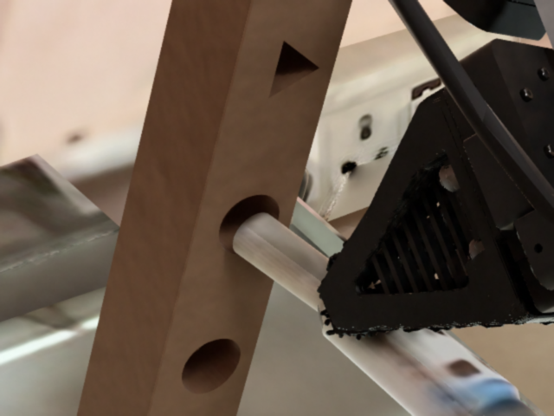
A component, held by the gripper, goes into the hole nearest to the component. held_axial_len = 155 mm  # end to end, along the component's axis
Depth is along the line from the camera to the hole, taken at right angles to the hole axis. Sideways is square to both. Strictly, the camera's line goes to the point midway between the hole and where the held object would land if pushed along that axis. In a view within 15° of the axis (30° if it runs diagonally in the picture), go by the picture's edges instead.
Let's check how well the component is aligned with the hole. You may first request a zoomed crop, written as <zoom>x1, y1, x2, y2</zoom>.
<zoom>180, 140, 360, 320</zoom>
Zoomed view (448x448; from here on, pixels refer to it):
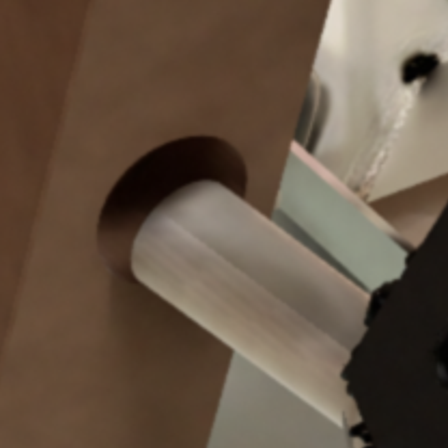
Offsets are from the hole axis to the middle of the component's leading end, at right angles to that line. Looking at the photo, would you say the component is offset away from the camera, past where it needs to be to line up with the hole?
Yes
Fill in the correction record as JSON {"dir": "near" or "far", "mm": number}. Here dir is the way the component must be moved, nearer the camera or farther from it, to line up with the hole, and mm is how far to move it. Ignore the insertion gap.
{"dir": "near", "mm": 1.0}
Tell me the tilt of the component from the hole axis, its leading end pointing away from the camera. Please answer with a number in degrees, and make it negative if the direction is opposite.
-7
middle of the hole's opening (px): (172, 208)
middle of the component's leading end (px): (180, 231)
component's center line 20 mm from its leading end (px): (279, 313)
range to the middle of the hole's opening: 55.3 cm
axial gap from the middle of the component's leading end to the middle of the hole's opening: 0.0028 m
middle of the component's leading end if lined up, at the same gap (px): (184, 219)
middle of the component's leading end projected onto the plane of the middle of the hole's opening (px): (168, 220)
